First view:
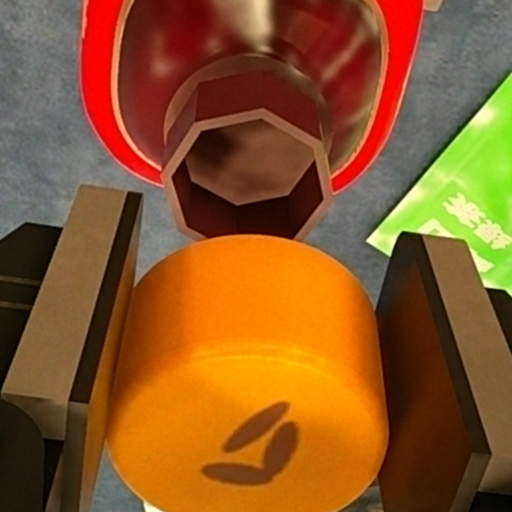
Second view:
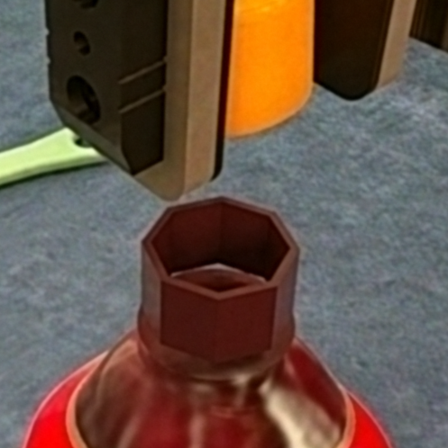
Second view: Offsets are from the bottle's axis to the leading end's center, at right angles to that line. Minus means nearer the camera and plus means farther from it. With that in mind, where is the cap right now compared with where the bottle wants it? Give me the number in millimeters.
+2.2 mm

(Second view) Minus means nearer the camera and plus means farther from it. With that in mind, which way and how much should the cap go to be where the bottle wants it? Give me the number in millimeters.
-2.2 mm

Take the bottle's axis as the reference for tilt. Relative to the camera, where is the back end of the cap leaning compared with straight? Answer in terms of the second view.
Away from the camera

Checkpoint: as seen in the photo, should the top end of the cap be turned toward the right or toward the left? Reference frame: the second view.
right

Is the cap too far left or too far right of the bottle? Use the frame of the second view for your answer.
left

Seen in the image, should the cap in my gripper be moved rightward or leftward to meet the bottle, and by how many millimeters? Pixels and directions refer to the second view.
Rightward, 3.4 mm
